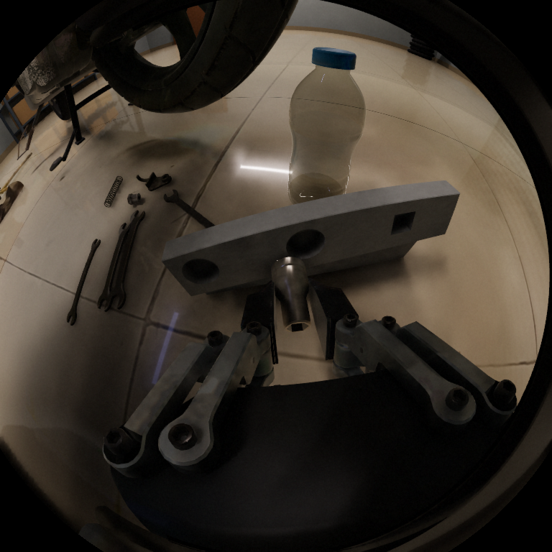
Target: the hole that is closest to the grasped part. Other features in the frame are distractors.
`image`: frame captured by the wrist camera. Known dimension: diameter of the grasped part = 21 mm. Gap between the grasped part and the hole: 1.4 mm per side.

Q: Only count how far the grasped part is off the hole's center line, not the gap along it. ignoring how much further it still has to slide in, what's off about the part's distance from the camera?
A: it's too far
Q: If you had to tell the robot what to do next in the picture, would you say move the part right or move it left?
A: I'd say move it right.
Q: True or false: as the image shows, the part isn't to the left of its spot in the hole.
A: False
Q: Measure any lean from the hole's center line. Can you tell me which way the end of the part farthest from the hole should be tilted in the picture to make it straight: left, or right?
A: Right
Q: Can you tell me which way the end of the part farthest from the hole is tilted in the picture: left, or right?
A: Left
